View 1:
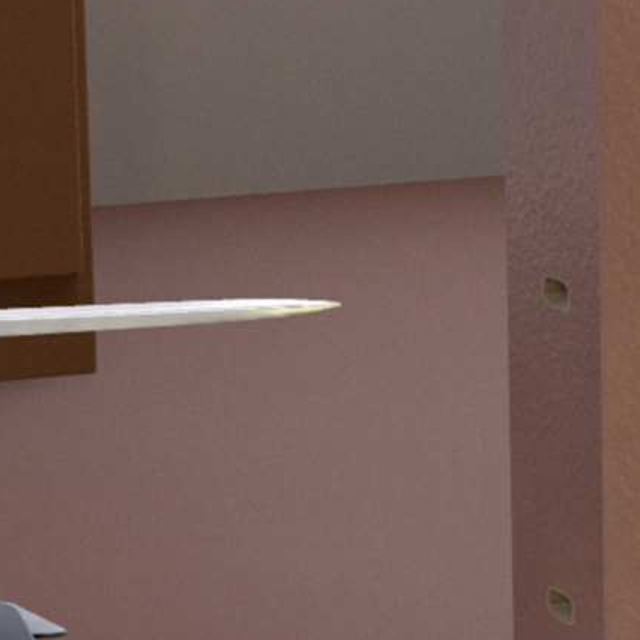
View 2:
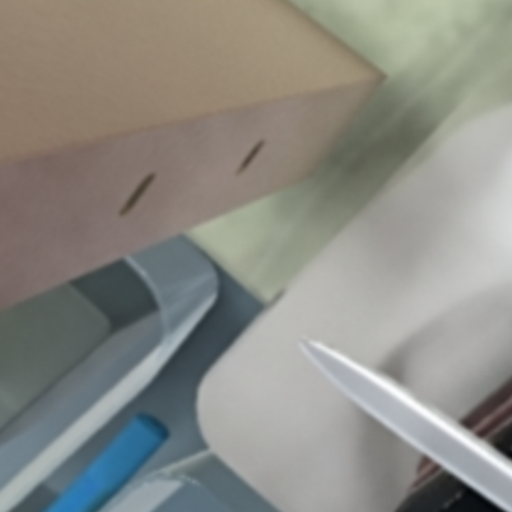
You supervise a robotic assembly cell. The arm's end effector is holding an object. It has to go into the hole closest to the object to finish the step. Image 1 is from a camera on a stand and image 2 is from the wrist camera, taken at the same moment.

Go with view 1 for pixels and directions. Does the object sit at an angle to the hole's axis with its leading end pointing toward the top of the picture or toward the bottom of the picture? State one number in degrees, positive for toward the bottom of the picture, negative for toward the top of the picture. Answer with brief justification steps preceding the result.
Leading end at (340, 304)
30 mm back along its center line: (97, 317)
If it were straight, that would be at (94, 332)
The difference has a component of 14.5 px toward the top of the picture
At about 8.89 px/mm, that's 14.5 / 8.89 = 1.6 mm
Its tail end leans asin(1.6 / 30) = 3° that way, so its leading end points toward the bottom of the picture
So: 3
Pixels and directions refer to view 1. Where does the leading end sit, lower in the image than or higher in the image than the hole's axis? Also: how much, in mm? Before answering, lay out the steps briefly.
Leading end at (340, 304), hole at (556, 293)
Gap along the axis ≈ 26.2 mm
Pushed straight in, it lands at (546, 280)
Its miss has a component of 13.7 px toward the top of the picture
Scale that way ≈ 8.55 px/mm
Offset = 13.7 / 8.55 = 1.6 mm
So: 1.6 mm higher
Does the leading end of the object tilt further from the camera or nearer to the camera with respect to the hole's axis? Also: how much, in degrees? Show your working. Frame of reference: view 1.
If it were straight, the object would be seen about 68° from end-on
It's seen about 65° from end-on
Its tail end leans 68 - 65 = 3° nearer to the camera, so its leading end points further from the camera
So: 3 deg further
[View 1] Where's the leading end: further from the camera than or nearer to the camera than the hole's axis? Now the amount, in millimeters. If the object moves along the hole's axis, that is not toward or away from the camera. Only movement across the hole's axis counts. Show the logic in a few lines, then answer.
View 1: leading end at (340, 304), hole at (556, 293)
View 2: leading end at (300, 339), hole at (137, 194)
Let g be the gap along the axis, d the offset away from view 1's camera, and s the offset downward in view 1
s ≈ -1.6 mm
In view 1 it looks 24.7 mm out along the axis: 0.91 g + 0.42 d = 24.7
In view 2 it looks 2.8 mm across the axis (down is positive): 0.82 d - 0.57 s = 2.8
Solving: g = 26.1 mm, d = 2.3 mm
So: 2.3 mm further
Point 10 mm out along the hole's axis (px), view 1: (477, 302)
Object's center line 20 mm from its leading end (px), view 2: (432, 431)
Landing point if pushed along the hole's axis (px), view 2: (121, 212)
